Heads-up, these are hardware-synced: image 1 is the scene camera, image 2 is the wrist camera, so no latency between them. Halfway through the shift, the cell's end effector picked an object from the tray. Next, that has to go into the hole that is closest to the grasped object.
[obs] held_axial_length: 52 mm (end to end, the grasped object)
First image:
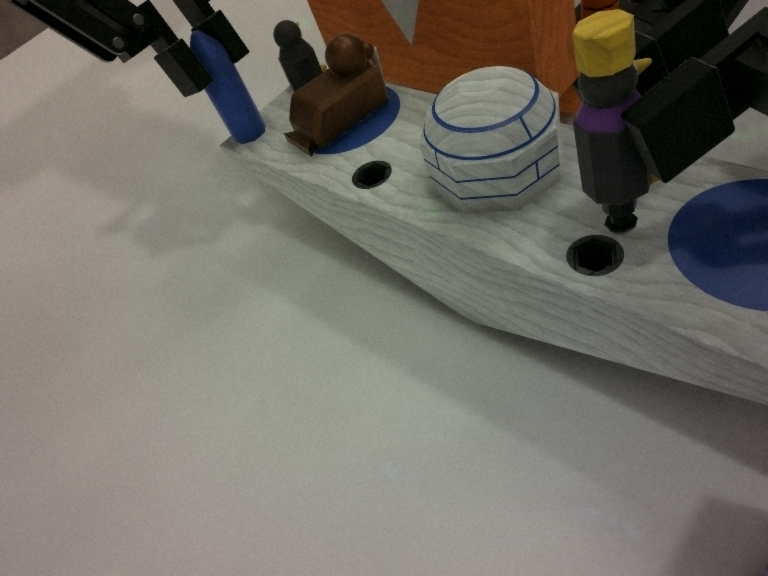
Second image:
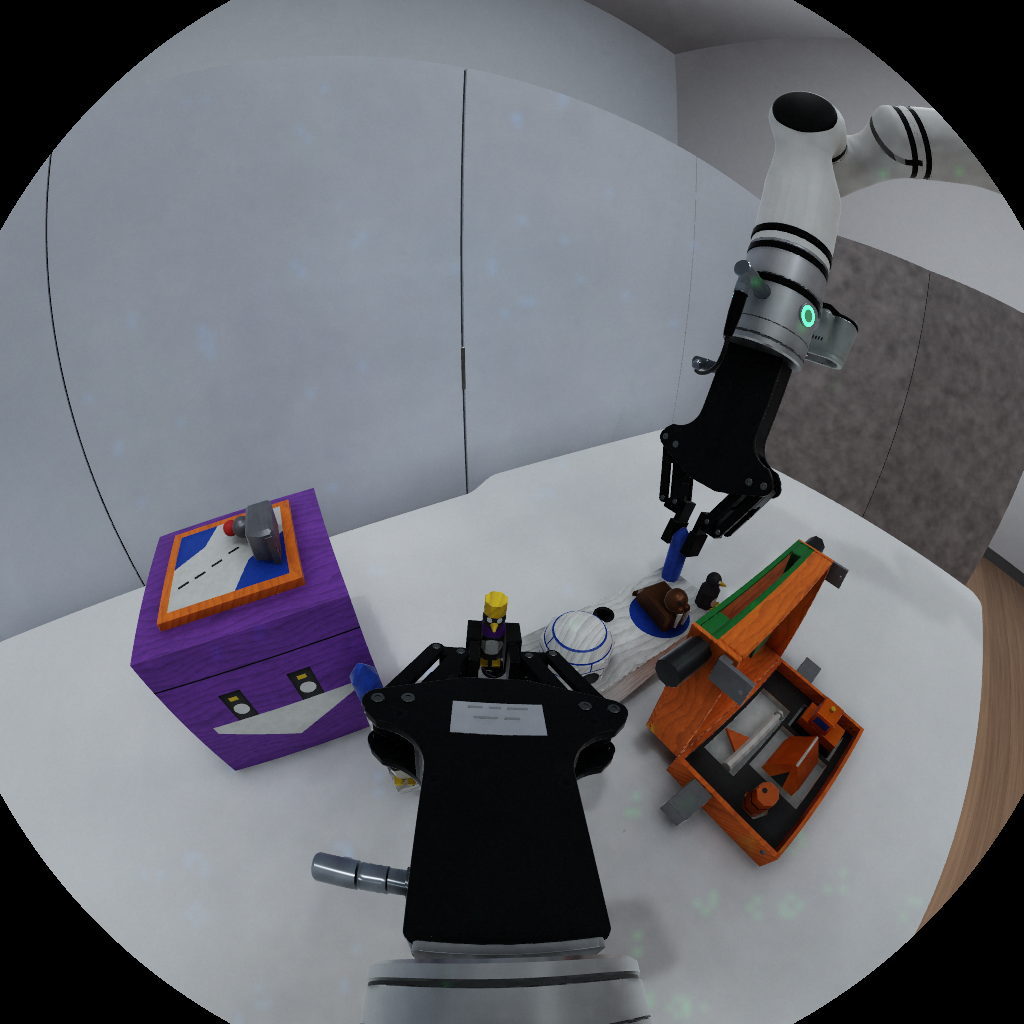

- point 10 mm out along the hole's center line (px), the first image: (593, 228)
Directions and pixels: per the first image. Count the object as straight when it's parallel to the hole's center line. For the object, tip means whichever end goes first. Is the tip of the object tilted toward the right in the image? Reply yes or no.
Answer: yes
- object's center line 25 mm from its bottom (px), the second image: (491, 637)
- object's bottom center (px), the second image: (488, 667)
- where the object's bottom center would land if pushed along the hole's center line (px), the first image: (621, 252)
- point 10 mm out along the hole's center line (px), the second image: (493, 657)
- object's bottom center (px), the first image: (621, 228)
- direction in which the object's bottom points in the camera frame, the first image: [0.33, 0.67, 0.67]
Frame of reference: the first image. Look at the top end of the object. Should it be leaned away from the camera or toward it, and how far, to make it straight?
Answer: Toward the camera, 4 degrees
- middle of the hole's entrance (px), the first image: (594, 255)
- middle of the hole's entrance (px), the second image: (493, 668)
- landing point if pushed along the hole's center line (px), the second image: (488, 676)
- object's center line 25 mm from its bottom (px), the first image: (613, 142)
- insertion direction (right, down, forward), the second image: [-0.01, 0.84, 0.54]
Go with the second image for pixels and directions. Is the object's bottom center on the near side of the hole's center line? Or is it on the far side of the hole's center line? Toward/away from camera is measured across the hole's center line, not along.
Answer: near side
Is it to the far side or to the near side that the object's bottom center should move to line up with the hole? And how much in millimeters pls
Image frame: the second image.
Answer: 5.5 mm to the far side
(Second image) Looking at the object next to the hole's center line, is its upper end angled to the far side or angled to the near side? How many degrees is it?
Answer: 1° to the far side
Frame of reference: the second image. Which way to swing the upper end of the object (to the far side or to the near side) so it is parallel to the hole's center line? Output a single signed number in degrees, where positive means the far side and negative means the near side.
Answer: -1
